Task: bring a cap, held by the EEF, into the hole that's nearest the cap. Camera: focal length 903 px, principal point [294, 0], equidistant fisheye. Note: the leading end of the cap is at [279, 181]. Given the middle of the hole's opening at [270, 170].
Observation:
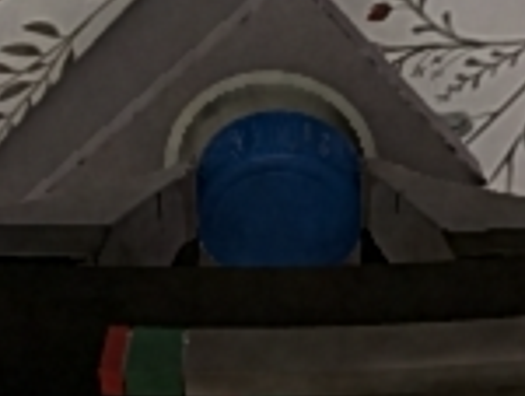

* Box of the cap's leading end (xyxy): [195, 110, 363, 244]
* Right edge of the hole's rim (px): [365, 176]
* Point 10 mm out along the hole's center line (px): [268, 196]
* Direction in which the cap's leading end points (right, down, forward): [0.00, -0.42, 0.91]
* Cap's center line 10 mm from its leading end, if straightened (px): [278, 208]
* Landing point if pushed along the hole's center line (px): [280, 172]
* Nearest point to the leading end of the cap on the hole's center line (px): [270, 179]

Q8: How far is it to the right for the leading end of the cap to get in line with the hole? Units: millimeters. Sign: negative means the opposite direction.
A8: -2

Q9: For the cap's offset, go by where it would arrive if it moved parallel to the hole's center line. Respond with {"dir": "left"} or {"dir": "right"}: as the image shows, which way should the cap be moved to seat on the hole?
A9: {"dir": "left"}

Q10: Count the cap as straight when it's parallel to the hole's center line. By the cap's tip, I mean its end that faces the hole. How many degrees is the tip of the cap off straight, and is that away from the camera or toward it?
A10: 9°, toward the camera

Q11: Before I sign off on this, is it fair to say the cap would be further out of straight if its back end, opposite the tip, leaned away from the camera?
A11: Yes
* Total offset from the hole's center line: 2 mm
